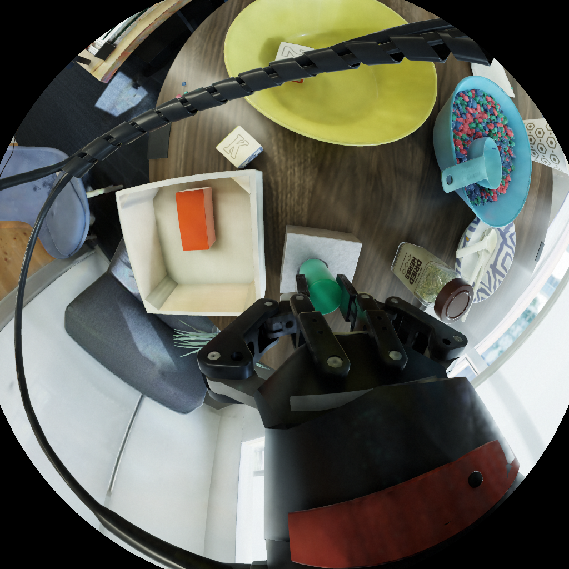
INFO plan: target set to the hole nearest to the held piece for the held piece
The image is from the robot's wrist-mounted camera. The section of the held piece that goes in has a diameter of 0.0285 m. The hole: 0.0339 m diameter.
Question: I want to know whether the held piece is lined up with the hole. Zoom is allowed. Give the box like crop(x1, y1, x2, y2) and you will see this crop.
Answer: crop(260, 240, 370, 350)
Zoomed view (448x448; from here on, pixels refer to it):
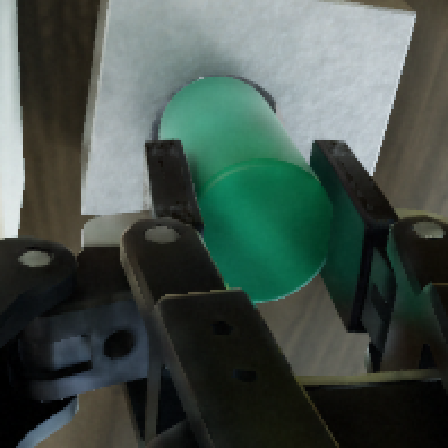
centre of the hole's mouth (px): [218, 137]
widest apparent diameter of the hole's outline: 135 px
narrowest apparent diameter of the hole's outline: 121 px
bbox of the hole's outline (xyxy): [150, 74, 284, 196]
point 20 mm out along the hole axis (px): [230, 177]
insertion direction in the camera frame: [-0.02, -0.49, 0.87]
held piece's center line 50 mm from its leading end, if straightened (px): [253, 246]
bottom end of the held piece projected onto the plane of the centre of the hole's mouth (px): [215, 127]
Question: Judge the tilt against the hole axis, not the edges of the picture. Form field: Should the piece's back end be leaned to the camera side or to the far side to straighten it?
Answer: The back end should be leaned 9° to the far side.
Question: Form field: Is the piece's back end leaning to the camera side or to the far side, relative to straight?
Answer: The back end leans 9° to the camera side.
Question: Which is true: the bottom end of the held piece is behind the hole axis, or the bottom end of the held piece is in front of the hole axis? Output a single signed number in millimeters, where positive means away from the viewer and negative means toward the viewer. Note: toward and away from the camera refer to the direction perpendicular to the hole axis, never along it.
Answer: -3
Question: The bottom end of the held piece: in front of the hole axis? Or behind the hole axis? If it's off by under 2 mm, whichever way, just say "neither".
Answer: in front
